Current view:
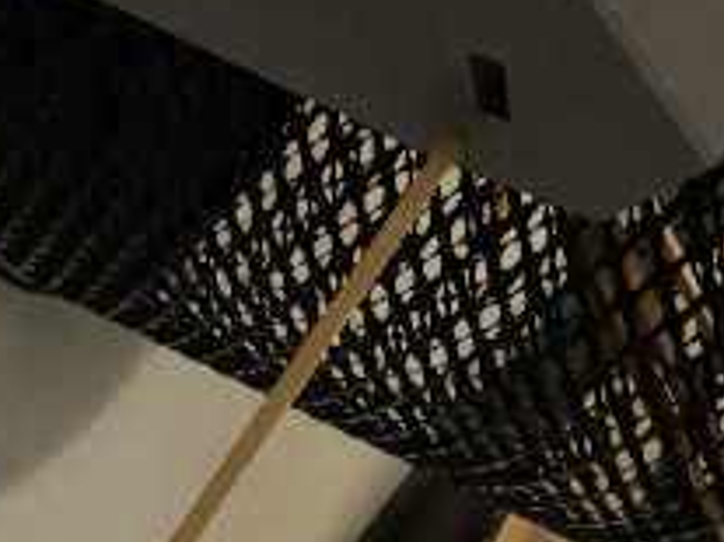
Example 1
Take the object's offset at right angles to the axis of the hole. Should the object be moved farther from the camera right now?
No

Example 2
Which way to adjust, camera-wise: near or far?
Near.

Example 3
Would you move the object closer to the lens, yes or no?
Yes

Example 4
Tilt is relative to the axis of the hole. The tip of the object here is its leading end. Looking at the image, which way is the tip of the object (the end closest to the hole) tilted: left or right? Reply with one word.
right

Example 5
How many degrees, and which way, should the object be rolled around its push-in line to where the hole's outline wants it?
21° counterclockwise.

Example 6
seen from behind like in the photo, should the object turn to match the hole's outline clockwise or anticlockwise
anticlockwise

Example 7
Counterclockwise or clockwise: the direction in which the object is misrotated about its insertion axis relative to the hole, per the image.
clockwise
